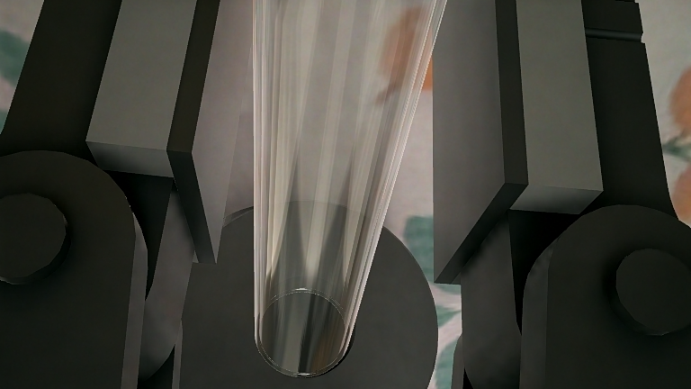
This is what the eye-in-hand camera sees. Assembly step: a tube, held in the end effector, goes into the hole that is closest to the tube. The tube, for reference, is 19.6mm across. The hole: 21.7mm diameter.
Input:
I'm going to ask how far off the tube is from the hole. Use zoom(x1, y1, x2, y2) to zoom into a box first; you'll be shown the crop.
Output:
zoom(100, 79, 410, 389)
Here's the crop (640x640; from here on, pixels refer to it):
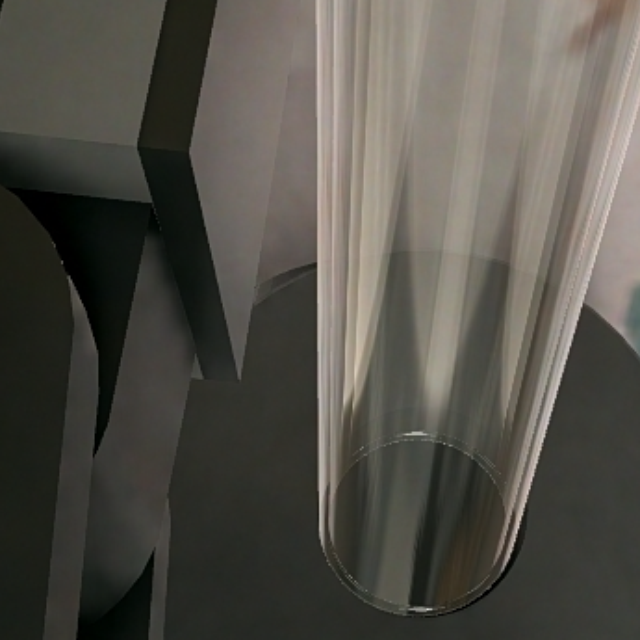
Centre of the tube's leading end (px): (417,521)
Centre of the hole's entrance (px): (423,509)
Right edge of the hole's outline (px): (527,511)
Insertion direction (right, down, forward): [-0.09, 0.35, 0.93]
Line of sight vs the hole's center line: 11 degrees

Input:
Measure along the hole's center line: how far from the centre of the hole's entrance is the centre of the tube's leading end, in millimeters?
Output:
Can't tell exactly from nearly end-on: about 0 to 14 mm. A look from the side would settle it.
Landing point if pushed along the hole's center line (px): (416,529)

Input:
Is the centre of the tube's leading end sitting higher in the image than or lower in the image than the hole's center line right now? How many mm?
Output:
Lower, 2.0 mm

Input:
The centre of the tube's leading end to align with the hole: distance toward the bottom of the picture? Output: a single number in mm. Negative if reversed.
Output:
-2.0

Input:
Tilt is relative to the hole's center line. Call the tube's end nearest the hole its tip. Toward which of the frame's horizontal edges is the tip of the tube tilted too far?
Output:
Toward the bottom edge

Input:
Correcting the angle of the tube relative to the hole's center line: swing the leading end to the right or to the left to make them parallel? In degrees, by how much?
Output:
Right, 1 degree
